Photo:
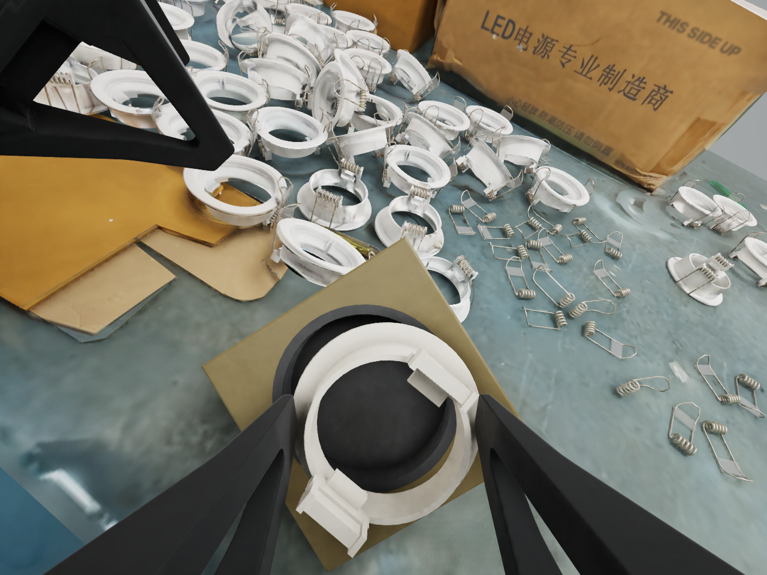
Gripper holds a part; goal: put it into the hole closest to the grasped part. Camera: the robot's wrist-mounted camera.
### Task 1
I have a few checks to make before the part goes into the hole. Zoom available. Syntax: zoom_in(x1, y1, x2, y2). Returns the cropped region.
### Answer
zoom_in(210, 135, 650, 575)
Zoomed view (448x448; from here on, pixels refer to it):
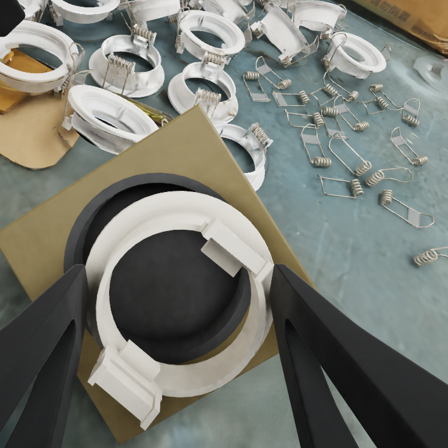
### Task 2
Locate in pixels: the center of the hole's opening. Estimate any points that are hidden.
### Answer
(158, 269)
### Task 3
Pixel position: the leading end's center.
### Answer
(179, 287)
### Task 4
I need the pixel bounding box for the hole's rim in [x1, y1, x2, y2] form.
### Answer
[73, 183, 245, 354]
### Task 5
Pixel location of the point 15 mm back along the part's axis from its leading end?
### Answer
(180, 304)
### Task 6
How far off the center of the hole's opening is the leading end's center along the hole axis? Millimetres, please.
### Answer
14.0 mm
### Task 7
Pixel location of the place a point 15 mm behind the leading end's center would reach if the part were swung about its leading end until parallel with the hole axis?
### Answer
(177, 308)
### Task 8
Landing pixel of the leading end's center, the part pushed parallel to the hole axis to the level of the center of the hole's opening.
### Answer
(181, 272)
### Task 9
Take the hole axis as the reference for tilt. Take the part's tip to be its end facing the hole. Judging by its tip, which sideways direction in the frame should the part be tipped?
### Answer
Right
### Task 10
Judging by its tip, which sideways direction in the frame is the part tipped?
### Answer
Left
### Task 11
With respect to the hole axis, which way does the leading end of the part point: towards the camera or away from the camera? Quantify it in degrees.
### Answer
5 deg away
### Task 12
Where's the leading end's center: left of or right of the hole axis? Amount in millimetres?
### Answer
8.6 mm right
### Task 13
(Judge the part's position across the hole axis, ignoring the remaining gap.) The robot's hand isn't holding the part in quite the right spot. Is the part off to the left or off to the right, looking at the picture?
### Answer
It's off to the right.
